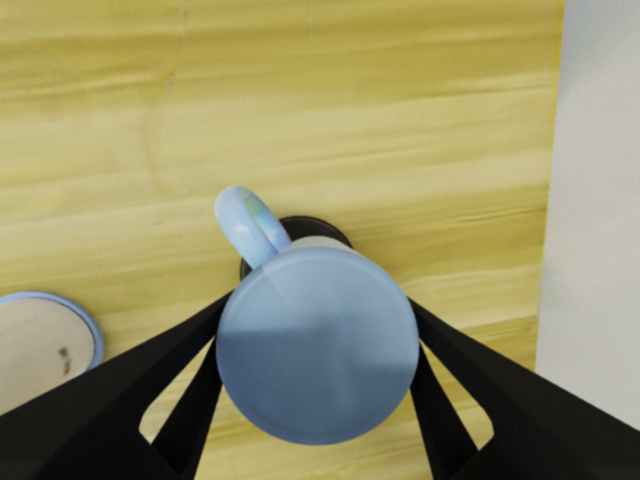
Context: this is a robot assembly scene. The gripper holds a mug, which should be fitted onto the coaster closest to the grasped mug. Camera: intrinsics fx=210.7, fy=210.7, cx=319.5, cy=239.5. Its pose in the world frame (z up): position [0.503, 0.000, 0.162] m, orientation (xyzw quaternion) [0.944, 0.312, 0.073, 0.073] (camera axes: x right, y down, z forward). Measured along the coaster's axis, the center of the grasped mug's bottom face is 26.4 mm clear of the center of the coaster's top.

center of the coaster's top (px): [300, 275]
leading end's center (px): [316, 285]
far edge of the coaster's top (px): [306, 328]
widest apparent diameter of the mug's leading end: 99 px
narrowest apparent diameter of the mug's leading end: 97 px
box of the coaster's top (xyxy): [239, 215, 358, 329]
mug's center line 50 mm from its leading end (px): [317, 309]
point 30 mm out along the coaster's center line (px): [300, 288]
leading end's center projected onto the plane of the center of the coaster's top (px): [314, 274]
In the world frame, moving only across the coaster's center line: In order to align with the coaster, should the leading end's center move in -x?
yes
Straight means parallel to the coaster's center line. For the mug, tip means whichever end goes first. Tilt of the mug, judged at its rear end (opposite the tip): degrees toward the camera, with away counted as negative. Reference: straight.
7°
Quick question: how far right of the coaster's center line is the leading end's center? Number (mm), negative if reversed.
12.9
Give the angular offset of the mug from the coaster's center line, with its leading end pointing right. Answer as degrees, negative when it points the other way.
3
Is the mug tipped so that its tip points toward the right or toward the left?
Its tip points toward the right.
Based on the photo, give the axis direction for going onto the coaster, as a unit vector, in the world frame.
[0.00, 0.00, -1.00]
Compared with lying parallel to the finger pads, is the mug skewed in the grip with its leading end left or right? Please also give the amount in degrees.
left, 1°
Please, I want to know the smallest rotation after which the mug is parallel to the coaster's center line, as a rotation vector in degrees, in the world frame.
[3, 7, 0]
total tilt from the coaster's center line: 8°
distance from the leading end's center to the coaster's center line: 12.9 mm
